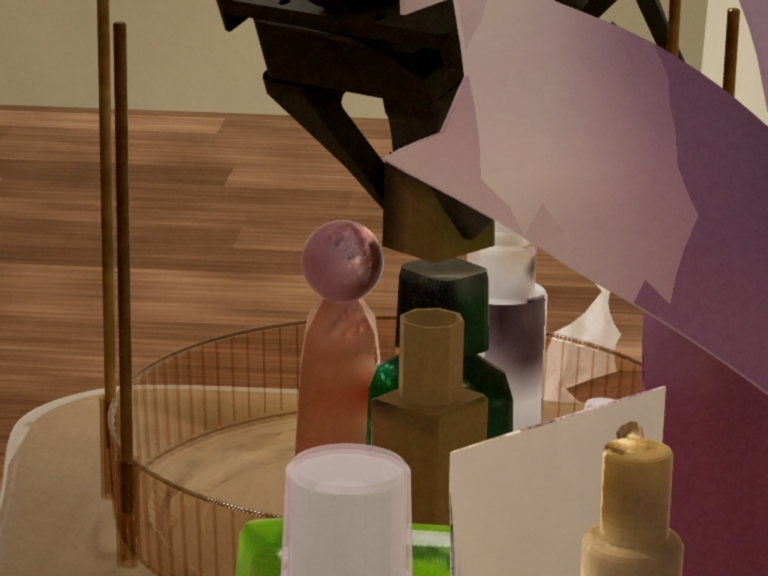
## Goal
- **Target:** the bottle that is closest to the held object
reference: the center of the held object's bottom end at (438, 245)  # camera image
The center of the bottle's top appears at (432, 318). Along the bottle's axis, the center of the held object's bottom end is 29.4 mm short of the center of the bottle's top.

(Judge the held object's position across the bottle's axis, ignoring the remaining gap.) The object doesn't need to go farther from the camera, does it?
Yes, it does.
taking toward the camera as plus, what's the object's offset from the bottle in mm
+6.8 mm
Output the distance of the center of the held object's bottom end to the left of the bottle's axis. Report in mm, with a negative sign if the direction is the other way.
-1.6
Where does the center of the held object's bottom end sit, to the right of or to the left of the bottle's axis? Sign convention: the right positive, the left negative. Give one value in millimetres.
1.6
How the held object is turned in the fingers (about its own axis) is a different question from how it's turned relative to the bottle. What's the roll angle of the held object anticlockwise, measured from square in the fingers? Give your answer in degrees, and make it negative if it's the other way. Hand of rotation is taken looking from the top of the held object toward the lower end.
-8
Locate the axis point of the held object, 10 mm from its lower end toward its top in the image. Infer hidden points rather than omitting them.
(438, 218)
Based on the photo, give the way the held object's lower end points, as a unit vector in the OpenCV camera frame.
[-0.01, 0.95, 0.32]
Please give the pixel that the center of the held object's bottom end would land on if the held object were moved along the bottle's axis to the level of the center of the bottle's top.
(436, 324)
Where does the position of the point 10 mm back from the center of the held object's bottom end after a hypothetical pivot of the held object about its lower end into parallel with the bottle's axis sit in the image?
(439, 218)
